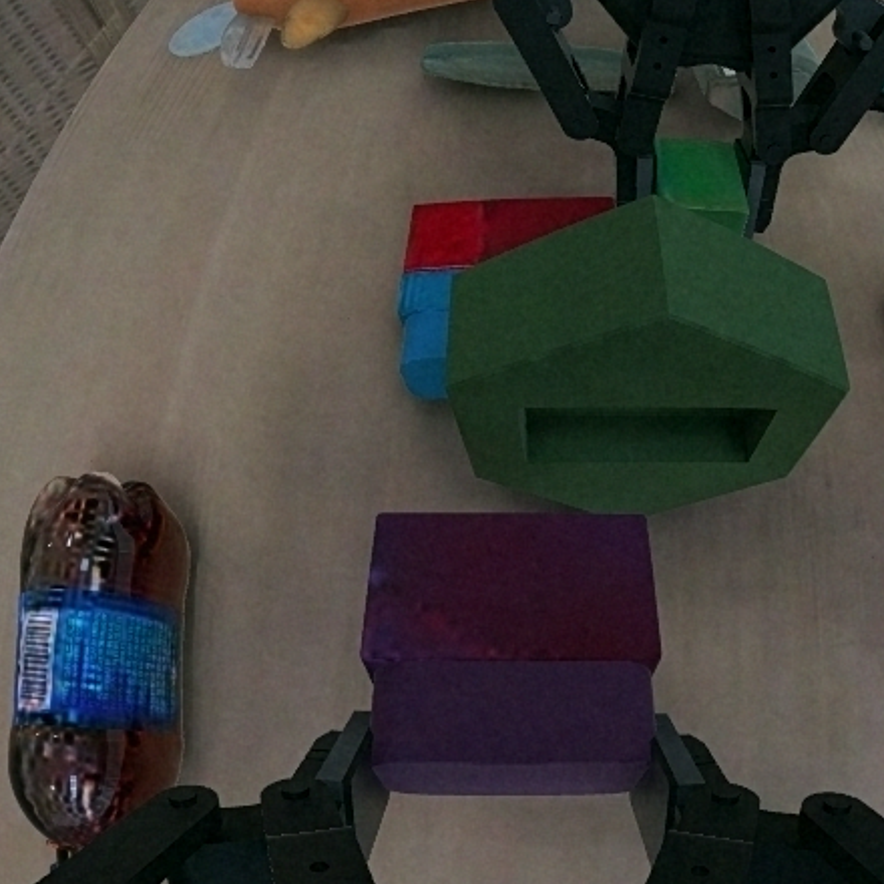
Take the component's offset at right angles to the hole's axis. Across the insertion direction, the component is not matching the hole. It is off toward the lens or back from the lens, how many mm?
Toward the lens, 4.9 mm.
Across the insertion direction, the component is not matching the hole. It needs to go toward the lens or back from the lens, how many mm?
Back from the lens, 4.9 mm.
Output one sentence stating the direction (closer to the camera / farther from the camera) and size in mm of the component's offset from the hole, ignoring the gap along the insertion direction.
The component is 4.9 mm closer to the camera.
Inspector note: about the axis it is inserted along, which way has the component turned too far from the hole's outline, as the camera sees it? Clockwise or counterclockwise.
clockwise
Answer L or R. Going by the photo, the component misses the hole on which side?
L
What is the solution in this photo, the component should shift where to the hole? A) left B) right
B
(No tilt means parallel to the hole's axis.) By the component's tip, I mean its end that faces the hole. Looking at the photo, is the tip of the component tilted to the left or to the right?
To the left.
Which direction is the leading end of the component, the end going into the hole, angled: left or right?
left
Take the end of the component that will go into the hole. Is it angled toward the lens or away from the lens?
Away from the lens
